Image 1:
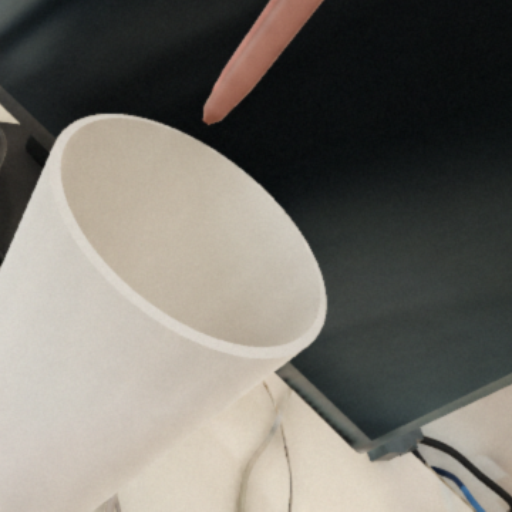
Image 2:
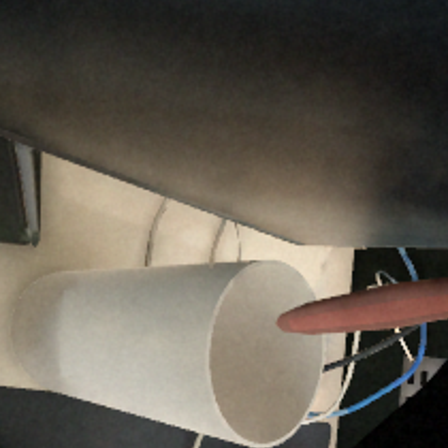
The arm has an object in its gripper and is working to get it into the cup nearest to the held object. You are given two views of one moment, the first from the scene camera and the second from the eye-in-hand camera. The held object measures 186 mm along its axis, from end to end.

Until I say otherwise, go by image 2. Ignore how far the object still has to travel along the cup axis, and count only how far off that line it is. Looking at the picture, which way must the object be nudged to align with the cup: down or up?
Down
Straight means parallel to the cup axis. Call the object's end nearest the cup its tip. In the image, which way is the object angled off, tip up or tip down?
Tip down
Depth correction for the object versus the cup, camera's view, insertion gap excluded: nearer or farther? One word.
farther
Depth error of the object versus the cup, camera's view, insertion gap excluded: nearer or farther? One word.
nearer
